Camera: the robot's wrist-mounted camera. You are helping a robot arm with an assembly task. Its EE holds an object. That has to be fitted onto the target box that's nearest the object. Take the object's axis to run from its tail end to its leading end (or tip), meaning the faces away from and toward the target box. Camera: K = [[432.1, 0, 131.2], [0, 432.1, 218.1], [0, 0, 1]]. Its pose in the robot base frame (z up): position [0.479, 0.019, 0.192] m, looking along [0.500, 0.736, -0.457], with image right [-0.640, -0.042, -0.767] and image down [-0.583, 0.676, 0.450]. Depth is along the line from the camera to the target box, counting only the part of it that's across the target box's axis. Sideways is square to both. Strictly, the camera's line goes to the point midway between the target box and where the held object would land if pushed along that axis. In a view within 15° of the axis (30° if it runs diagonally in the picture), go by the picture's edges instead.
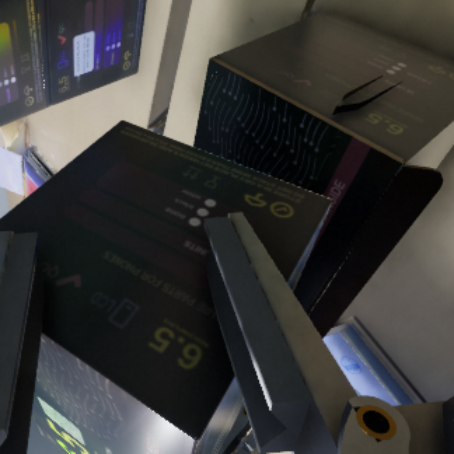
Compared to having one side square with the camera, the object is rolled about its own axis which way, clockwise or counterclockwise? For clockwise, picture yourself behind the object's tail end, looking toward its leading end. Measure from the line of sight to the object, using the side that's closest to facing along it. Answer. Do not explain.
counterclockwise
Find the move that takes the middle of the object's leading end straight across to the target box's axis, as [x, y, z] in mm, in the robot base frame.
[-3.8, -15.9, 0.0]
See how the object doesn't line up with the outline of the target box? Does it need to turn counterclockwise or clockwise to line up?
clockwise
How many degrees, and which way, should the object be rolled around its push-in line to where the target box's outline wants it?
4° clockwise.
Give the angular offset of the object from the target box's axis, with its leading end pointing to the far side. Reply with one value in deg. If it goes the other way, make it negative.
4
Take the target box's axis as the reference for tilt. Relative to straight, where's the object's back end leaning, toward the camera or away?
It's leaning toward the camera.
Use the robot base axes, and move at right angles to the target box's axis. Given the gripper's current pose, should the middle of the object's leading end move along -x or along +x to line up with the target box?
-x
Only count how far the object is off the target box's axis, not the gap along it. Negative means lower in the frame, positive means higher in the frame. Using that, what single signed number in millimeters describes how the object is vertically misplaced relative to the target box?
-2 mm
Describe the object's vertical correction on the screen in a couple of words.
Move it up
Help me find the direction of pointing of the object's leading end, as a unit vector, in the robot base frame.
[0.26, -0.03, -0.96]
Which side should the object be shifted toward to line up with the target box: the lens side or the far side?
the lens side
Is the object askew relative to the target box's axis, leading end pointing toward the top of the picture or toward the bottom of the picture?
up
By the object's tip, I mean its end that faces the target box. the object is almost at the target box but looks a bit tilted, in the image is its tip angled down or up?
its tip is angled up.
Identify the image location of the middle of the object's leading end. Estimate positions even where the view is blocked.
(198, 279)
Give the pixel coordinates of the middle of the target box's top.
(244, 240)
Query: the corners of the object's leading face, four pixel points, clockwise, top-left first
(121, 118), (334, 198), (251, 389), (133, 318)
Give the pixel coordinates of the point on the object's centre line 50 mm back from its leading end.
(148, 349)
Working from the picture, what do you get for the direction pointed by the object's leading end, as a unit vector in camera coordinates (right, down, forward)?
[0.57, -0.61, 0.55]
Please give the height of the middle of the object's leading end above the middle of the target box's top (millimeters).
29 mm
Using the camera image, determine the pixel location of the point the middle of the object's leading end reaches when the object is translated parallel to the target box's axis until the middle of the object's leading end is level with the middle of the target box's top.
(233, 253)
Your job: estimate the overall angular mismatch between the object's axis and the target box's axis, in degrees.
15°
